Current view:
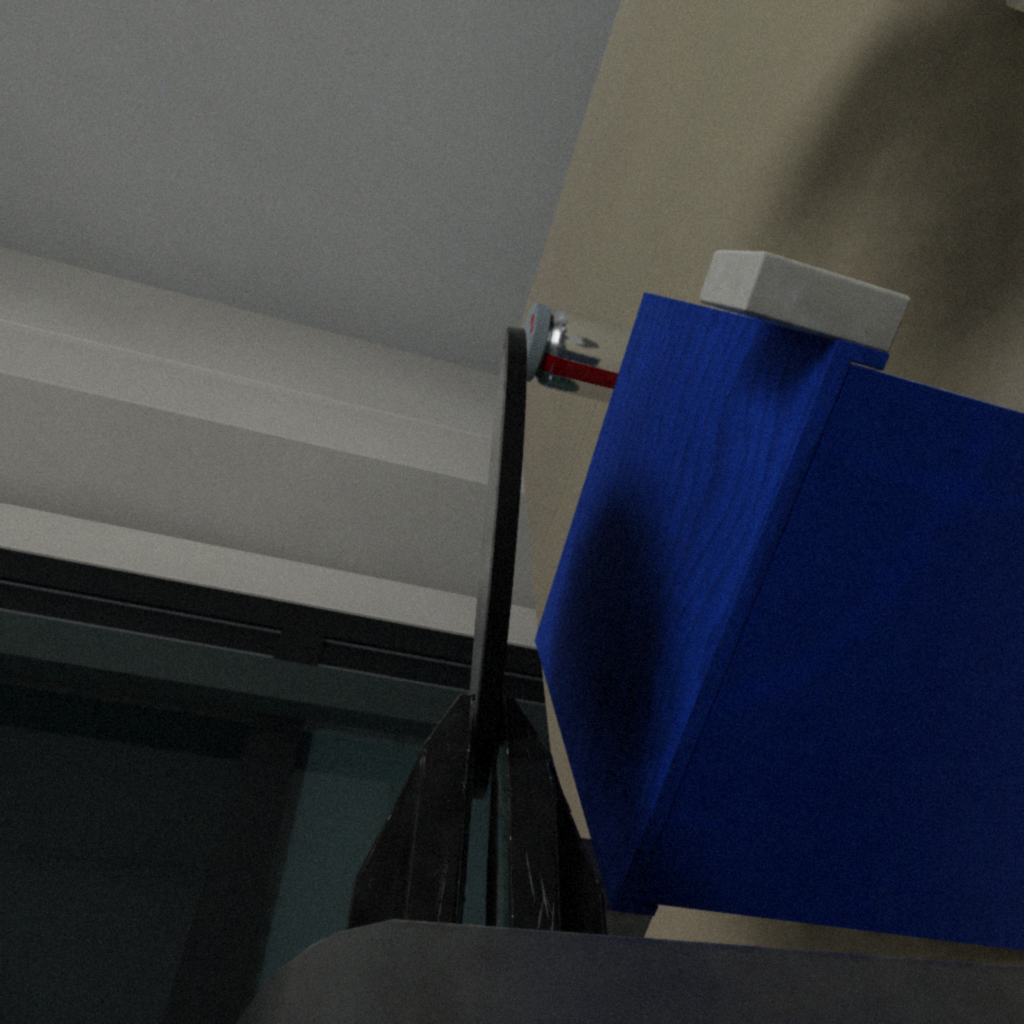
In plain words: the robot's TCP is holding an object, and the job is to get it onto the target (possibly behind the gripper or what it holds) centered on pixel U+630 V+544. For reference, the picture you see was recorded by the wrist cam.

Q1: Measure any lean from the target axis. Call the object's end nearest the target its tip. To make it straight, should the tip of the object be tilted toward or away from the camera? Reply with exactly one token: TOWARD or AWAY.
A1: AWAY
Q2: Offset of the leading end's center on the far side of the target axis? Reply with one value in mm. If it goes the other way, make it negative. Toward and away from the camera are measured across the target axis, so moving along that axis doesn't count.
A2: -20.4
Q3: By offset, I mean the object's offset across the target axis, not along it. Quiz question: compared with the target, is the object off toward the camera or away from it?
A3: Toward it
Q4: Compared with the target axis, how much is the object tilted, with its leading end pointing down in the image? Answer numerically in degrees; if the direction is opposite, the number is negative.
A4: -7
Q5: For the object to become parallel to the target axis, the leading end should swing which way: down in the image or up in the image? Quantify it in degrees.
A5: Down, 7°
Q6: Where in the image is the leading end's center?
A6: (501, 559)
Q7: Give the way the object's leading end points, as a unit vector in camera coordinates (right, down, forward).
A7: [0.99, 0.09, 0.05]
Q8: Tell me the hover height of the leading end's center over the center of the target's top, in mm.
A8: 37.3 mm
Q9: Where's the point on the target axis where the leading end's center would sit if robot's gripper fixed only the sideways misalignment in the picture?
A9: (495, 515)
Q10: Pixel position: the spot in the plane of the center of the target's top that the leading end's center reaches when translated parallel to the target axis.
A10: (651, 590)
